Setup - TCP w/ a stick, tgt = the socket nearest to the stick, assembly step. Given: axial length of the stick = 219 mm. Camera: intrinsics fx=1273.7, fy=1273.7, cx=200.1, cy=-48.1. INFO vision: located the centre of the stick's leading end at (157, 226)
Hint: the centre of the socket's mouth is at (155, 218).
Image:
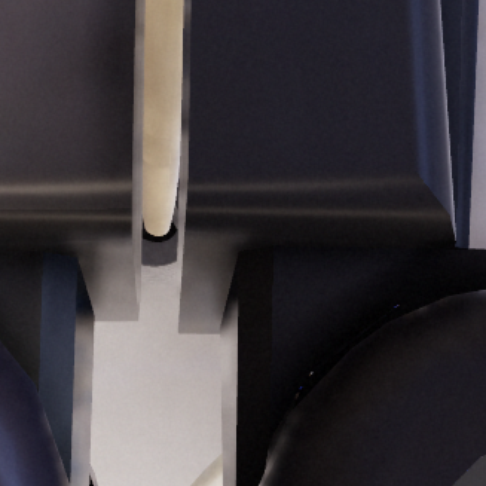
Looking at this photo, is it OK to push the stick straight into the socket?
Not yet. Move the stick 2.4 mm up in the image. Then guide it straight in.
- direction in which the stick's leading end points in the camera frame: [-0.04, 0.37, 0.93]
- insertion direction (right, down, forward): [-0.04, 0.38, 0.92]
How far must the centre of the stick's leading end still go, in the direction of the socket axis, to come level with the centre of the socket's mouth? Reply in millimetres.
Hard to tell when looking along the axis: probably 0 to 12 mm. A side view would settle it.
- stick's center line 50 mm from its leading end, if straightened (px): (160, 149)
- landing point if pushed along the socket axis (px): (156, 233)
